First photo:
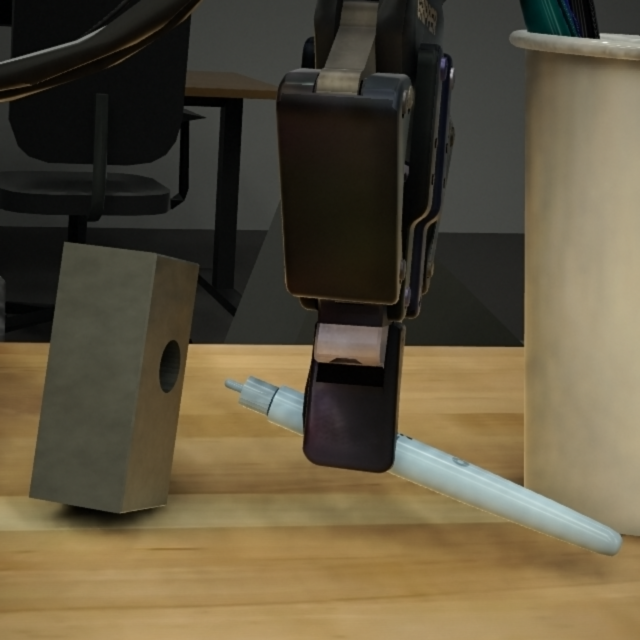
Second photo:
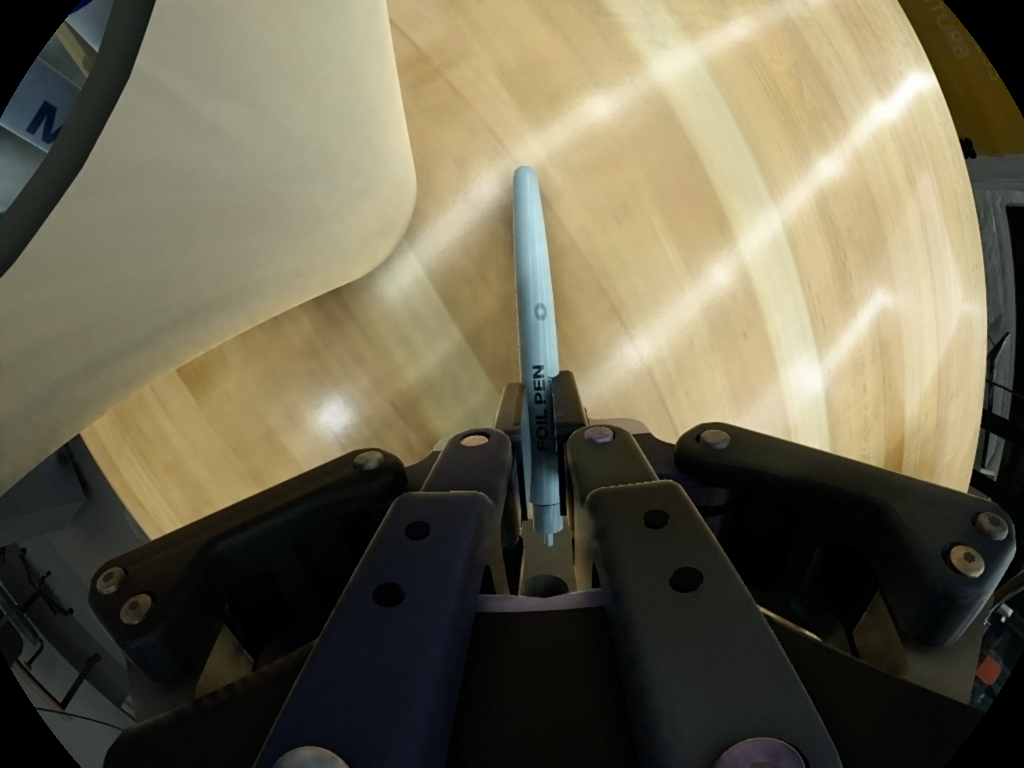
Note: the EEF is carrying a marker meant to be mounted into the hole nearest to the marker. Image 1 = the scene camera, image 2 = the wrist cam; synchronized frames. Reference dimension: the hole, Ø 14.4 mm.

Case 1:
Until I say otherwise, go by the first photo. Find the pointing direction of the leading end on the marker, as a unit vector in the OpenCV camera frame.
[-0.91, -0.37, 0.17]
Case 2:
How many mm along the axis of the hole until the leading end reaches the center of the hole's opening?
16.1 mm
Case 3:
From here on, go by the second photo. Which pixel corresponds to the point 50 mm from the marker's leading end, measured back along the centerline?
[539, 372]
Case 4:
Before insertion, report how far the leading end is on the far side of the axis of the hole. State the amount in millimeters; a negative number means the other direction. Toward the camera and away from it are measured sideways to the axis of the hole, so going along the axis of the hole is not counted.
2.0
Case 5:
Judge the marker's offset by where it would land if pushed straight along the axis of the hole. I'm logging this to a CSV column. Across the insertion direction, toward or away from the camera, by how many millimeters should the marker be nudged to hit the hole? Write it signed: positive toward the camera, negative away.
2.0
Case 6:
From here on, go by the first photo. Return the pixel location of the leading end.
[224, 381]
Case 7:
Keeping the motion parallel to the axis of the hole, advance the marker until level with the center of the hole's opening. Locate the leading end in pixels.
[169, 373]
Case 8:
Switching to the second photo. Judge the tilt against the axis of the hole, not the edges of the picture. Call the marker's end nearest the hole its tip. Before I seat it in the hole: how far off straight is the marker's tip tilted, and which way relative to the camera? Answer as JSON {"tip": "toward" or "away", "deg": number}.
{"tip": "toward", "deg": 14.6}
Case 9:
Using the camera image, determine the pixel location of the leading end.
[548, 546]
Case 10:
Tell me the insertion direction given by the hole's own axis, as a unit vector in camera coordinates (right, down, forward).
[-0.01, 0.96, 0.27]
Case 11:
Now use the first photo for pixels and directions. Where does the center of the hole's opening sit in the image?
[170, 366]
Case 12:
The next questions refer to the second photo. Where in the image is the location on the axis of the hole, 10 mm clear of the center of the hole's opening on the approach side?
[547, 566]
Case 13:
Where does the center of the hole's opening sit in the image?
[545, 589]
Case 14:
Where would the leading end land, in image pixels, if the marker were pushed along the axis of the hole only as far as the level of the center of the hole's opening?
[545, 585]
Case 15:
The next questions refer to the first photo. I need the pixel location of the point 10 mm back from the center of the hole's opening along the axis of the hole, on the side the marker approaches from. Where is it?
[204, 371]
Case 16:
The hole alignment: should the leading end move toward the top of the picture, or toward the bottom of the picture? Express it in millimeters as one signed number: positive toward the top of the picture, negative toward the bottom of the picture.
2.0
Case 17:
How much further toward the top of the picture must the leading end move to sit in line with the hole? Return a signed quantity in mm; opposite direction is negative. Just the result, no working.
2.0
